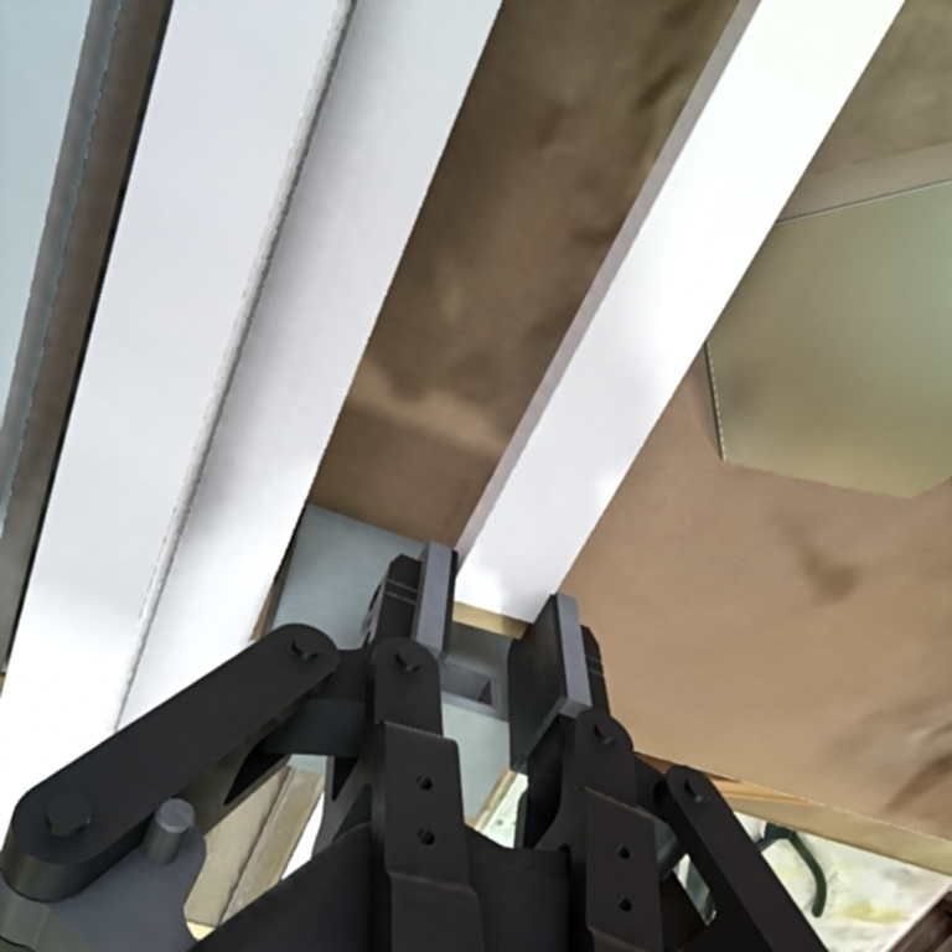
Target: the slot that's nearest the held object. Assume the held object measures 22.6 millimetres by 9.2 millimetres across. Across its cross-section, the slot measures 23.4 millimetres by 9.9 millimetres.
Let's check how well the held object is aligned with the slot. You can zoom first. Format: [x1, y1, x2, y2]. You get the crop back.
[230, 350, 650, 770]
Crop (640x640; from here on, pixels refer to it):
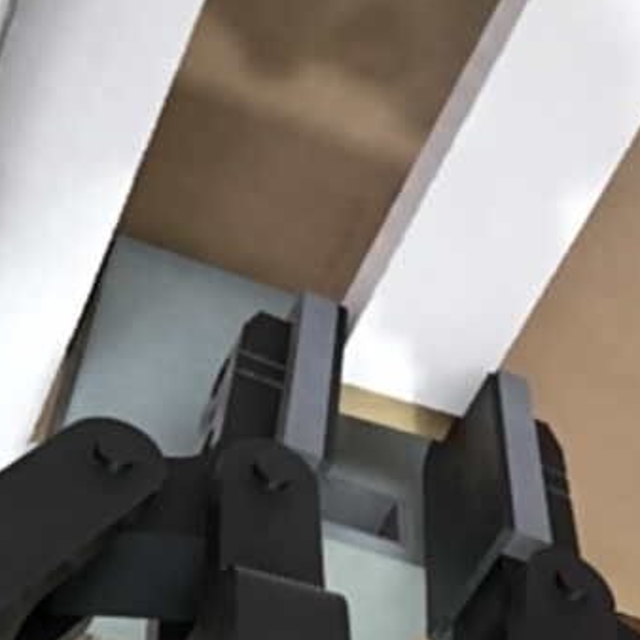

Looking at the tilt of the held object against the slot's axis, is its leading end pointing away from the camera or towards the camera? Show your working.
If it were straight, the held object would be seen about 57° from end-on
It's seen about 59° from end-on
Its back end leans 59 - 57 = 2° away from the camera, so its leading end points towards the camera
=> Towards

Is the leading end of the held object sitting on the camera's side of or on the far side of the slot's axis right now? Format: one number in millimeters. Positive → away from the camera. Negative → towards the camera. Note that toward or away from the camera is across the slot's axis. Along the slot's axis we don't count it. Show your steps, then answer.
Leading end at (375, 414), slot at (328, 499)
Gap along the axis ≈ 16.5 mm
Pushed straight in, it lands at (333, 494)
Its miss has a component of 6.3 px away from the camera
Scale that way ≈ 3.95 px/mm
Offset = 6.3 / 3.95 = 1.6 mm
=> 1.6

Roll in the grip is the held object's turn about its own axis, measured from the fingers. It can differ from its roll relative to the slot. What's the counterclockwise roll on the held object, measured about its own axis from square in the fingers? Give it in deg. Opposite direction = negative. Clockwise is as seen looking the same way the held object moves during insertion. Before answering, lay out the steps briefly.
Across its leading end, its midline runs from (306, 394) to (442, 433)
Square in the fingers, that would run from (306, 387) to (444, 440)
So it's rolled about 8° counterclockwise
=> 8

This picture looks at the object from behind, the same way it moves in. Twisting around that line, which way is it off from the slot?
Counterclockwise.

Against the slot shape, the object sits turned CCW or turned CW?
CCW
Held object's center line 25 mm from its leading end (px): (450, 281)
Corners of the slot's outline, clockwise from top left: (258, 456), (396, 500), (399, 543), (255, 498)
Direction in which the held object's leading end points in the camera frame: [-0.42, 0.82, 0.39]
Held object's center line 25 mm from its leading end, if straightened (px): (446, 281)
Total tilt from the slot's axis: 2 deg
